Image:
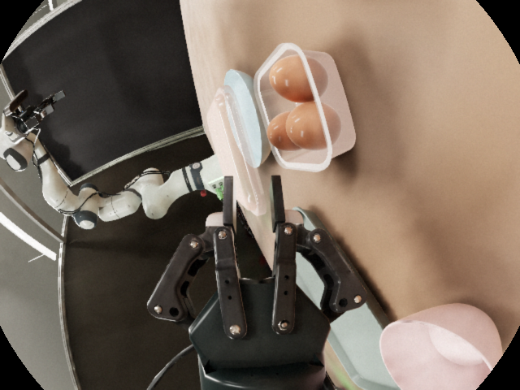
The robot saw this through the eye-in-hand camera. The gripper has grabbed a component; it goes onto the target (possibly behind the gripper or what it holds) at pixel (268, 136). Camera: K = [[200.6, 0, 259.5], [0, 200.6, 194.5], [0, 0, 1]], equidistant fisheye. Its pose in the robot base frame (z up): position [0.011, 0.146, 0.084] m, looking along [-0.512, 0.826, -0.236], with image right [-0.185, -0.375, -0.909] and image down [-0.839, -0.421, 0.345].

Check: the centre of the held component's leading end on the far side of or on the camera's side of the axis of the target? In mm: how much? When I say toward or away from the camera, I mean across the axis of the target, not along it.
Can't tell exactly from this view: probably between 7 mm to the camera's side and 4 mm to the far side. A closer look or another angle would help.

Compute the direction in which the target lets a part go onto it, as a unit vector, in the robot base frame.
[0.00, 0.00, -1.00]

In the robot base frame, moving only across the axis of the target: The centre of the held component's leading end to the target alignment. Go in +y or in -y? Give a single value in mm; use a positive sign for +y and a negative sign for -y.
+1

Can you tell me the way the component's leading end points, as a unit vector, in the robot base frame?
[-0.01, 0.01, -1.00]

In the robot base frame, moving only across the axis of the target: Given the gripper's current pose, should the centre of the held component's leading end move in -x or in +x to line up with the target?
+x

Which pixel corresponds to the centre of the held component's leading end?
(235, 151)

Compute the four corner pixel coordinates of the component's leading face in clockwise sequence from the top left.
(231, 75), (272, 222), (239, 193), (213, 107)

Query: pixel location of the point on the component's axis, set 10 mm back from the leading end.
(224, 154)

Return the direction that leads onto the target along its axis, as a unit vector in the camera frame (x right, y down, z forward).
[0.91, -0.34, 0.24]

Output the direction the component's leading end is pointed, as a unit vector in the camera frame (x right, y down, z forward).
[0.91, -0.34, 0.25]

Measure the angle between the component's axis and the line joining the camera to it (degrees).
78°

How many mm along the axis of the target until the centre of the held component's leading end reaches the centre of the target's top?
34 mm

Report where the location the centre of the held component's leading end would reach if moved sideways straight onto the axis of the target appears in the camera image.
(234, 146)

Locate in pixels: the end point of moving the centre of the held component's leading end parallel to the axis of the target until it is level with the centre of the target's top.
(270, 140)
